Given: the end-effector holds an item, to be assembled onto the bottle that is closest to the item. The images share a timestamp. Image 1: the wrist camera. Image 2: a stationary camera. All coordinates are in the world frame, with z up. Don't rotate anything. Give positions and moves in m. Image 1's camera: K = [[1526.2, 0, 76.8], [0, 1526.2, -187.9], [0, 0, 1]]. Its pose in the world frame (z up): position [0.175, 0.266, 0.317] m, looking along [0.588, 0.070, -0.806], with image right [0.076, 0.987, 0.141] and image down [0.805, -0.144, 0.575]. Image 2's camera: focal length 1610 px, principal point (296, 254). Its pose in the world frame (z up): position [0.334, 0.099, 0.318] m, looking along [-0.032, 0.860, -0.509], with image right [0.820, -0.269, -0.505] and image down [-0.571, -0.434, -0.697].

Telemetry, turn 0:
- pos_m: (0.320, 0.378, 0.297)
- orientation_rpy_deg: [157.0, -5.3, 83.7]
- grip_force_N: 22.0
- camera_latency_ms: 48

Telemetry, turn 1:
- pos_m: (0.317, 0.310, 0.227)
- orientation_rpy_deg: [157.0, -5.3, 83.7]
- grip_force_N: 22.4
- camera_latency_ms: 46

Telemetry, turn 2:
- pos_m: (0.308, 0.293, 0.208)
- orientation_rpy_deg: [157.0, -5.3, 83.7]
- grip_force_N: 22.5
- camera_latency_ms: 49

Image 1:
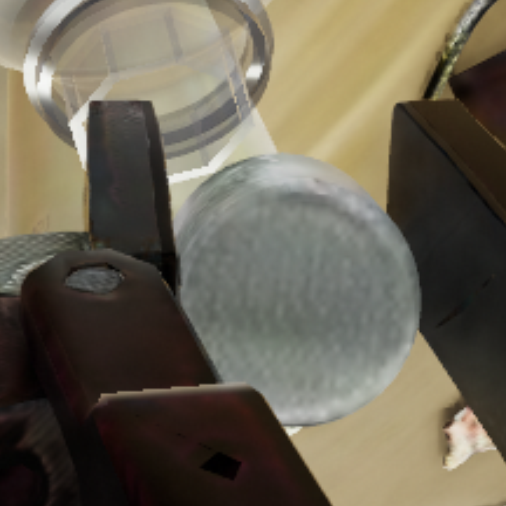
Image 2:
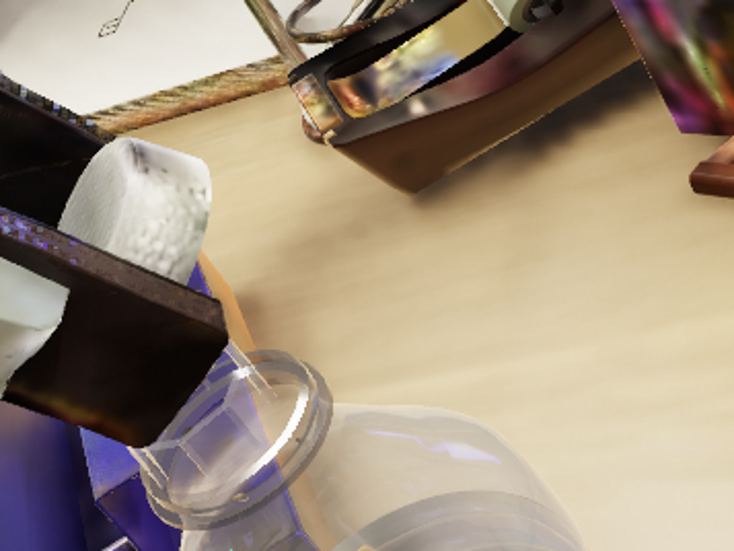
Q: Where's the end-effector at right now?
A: (0.308, 0.293, 0.208)
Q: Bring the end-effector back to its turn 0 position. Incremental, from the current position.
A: (0.012, 0.085, 0.089)
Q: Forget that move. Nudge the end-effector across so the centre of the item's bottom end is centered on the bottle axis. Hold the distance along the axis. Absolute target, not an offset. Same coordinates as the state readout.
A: (0.299, 0.284, 0.208)
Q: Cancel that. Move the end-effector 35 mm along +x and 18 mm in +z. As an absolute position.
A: (0.343, 0.293, 0.226)
